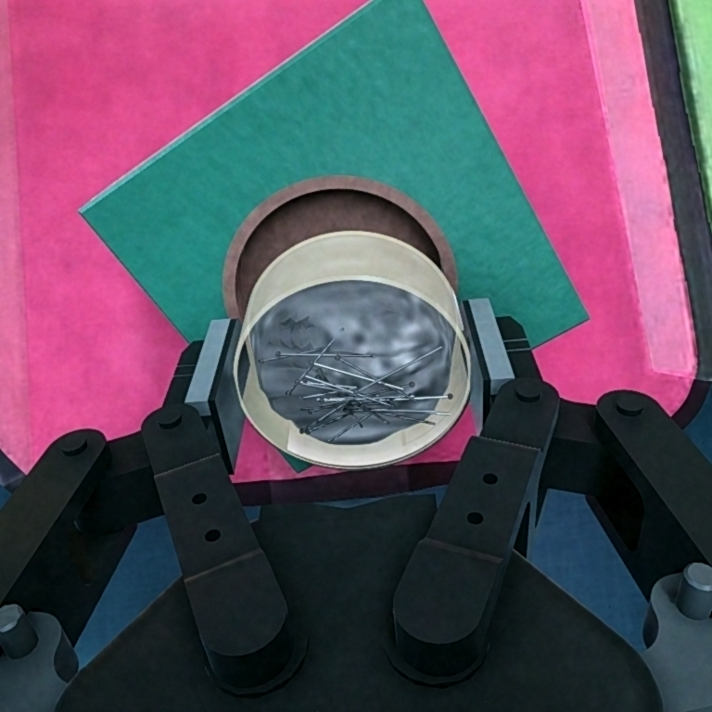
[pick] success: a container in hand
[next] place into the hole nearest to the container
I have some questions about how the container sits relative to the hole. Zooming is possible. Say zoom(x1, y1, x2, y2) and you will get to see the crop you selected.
zoom(120, 70, 560, 510)
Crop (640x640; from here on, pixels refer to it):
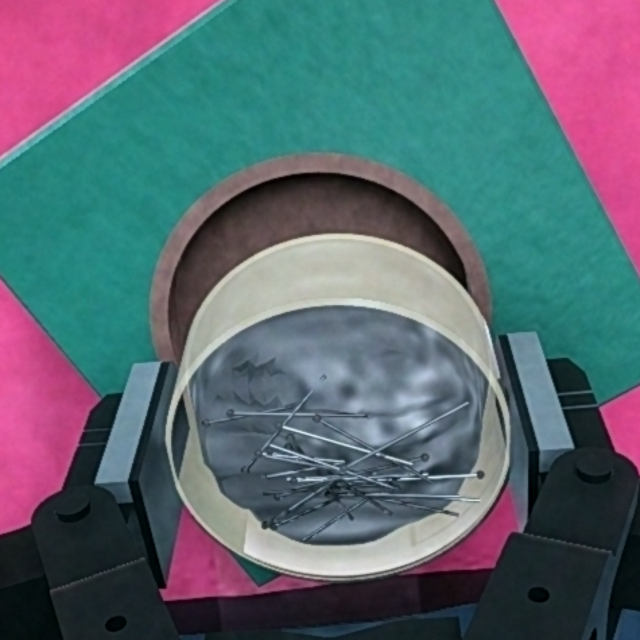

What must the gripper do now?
Swing the container's back end 6° toward the viewer, pivoting on its leading end. Move the container 3.7 mm to the left and 5.3 mm toward the viewer. Then slide it straight in.
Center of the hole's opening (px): (320, 324)
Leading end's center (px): (339, 376)
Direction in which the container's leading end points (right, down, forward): [0.00, -0.56, 0.83]
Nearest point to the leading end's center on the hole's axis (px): (319, 349)
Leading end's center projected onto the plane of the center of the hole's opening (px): (339, 350)
